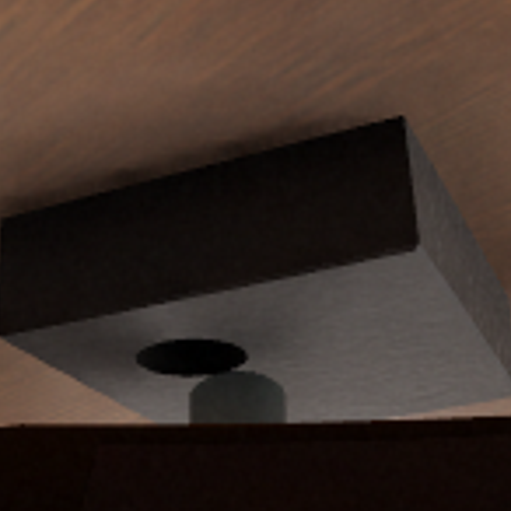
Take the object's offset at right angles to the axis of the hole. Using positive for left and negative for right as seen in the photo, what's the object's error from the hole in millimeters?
-6 mm

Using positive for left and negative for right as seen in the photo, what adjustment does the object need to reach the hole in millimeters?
+6 mm

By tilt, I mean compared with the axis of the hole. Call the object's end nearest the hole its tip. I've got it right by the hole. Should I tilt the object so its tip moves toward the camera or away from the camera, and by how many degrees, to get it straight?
Tip toward the camera, 12°

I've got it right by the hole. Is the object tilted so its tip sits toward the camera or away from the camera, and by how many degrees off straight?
Tip away from the camera, 12°

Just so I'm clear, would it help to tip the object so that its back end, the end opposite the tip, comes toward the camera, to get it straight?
No
